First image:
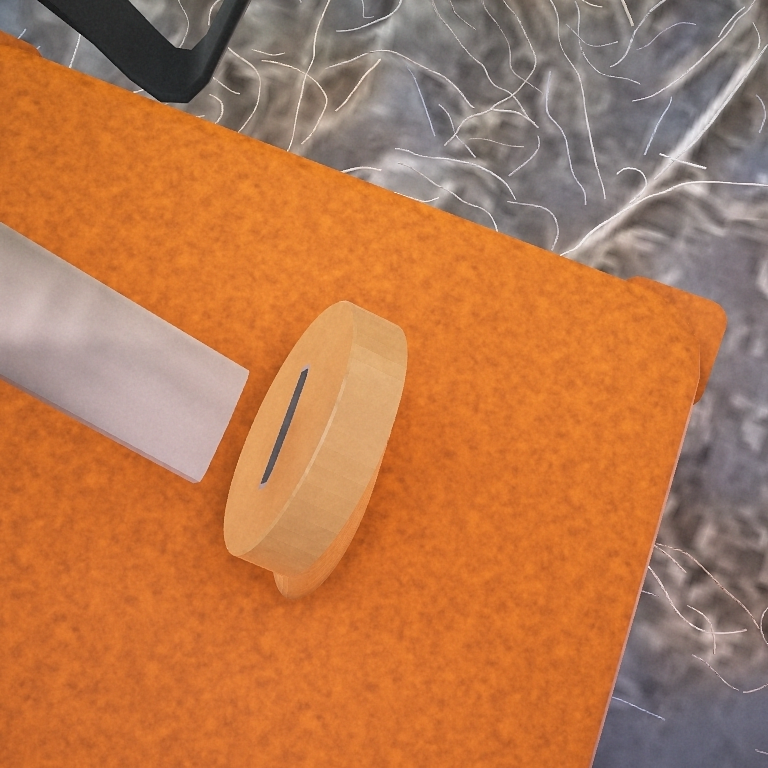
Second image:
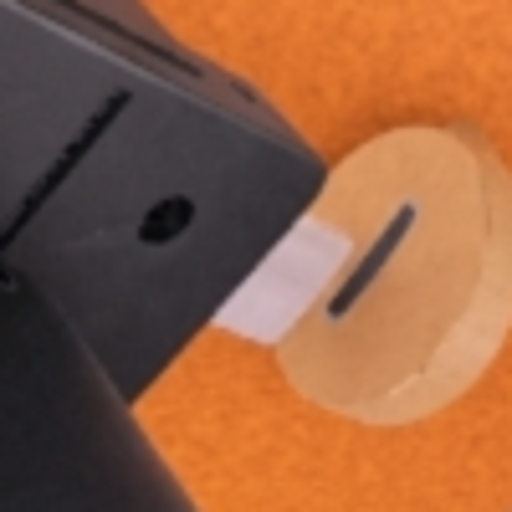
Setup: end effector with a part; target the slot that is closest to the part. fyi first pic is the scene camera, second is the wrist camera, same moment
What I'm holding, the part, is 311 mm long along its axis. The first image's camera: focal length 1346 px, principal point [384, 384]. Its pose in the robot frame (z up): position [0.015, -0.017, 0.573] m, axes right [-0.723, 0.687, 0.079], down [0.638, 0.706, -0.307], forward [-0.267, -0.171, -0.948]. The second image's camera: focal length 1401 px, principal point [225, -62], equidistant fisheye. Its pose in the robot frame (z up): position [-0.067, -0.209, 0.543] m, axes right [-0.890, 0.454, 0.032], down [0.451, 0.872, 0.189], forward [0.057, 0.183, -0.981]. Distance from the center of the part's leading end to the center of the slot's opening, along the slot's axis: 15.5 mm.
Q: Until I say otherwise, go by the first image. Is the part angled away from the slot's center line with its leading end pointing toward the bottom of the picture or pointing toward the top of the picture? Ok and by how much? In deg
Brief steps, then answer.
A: Leading end at [223, 426]
50 mm back along its center line: [27, 311]
If it were straight, that would be at [12, 332]
The difference has a component of 24.5 px toward the top of the picture
At about 4.76 px/mm, that's 24.5 / 4.76 = 5.1 mm
Its rear end leans asin(5.1 / 50) = 6° that way, so its leading end points toward the bottom of the picture
Final answer: 6° down

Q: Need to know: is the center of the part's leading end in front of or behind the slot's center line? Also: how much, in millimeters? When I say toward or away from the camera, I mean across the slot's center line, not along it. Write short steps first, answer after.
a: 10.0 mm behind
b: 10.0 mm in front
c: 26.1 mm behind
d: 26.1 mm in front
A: The first image: leading end at [223, 426], slot at [285, 425]
The second image: leading end at [309, 292], slot at [372, 263]
Let g be the gap along the axis, d the offset away from the first image's camera, and s the offset downward in the first image
s ≈ 6.2 mm
In the first image it looks 12.5 mm out along the axis: 0.97 g + 0.25 d = 12.5
In the second image it looks 10.8 mm across the axis (down is positive): -0.57 d + 0.82 s = 10.8
Solving: g = 15.5 mm, d = -10.0 mm
Final answer: b

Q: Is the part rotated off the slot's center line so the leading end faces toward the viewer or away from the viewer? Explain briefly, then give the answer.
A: If it were straight, the part would be seen about 78° from end-on
It's seen about 71° from end-on
Its rear end leans 78 - 71 = 7° toward the viewer, so its leading end points away from the viewer
Final answer: Away

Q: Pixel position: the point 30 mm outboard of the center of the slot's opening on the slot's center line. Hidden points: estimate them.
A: [169, 372]

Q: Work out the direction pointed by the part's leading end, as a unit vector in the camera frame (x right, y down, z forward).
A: [0.77, 0.49, 0.41]

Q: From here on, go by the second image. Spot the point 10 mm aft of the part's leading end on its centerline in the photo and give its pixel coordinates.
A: [278, 277]

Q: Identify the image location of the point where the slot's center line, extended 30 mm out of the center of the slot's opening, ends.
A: [268, 214]

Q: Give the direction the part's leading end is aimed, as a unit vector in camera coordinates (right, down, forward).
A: [0.66, 0.45, 0.60]

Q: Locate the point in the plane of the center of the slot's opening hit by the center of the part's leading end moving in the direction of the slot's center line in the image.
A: [362, 315]

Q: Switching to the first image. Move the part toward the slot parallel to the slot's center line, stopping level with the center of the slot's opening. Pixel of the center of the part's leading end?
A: [284, 453]

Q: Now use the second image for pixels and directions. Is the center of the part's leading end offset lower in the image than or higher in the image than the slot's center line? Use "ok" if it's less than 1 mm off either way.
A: Lower
